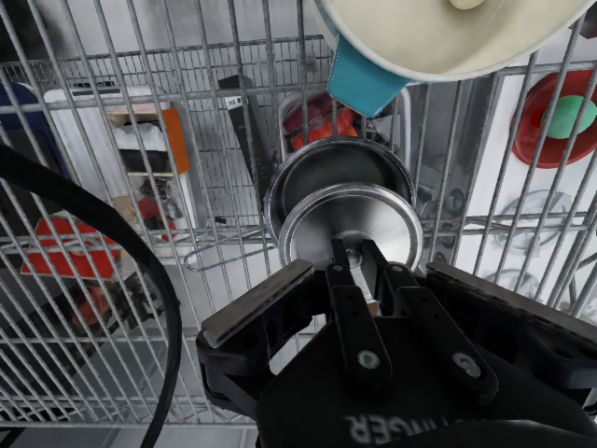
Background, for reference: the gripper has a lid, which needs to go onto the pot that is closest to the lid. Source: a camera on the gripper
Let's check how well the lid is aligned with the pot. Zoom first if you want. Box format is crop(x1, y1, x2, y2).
crop(200, 40, 500, 340)
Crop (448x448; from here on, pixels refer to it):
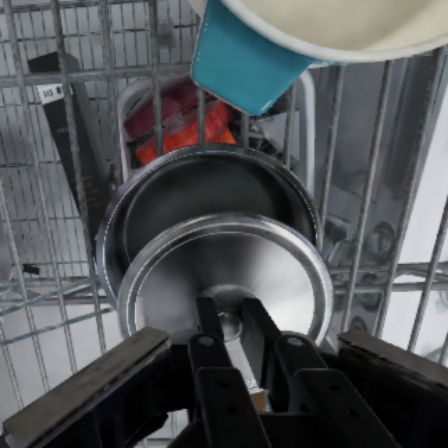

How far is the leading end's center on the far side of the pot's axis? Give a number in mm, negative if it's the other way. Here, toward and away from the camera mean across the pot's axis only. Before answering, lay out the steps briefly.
Leading end at [223, 315], pot at [208, 261]
Gap along the axis ≈ 2.0 mm
Pushed straight on, it lands at [222, 313]
Its miss has a component of 53.7 px to the far side
Scale that way ≈ 1.96 px/mm
Offset = 53.7 / 1.96 = 27.4 mm
Answer: 27.4

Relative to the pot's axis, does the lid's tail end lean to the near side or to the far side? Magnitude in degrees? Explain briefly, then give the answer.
If it were straight, the lid would be seen about 32° from end-on
It's seen about 33° from end-on
Its tail end leans 33 - 32 = 1° to the far side, so its leading end points to the near side
Answer: far side, 1°

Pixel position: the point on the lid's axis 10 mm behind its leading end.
[226, 327]

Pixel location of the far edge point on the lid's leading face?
[246, 393]

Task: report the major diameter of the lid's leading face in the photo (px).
218 px

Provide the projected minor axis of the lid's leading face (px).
184 px

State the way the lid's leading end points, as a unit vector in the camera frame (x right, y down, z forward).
[0.05, -0.43, 0.90]

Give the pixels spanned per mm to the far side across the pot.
2.1

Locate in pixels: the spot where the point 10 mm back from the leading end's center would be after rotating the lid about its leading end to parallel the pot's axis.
[226, 327]
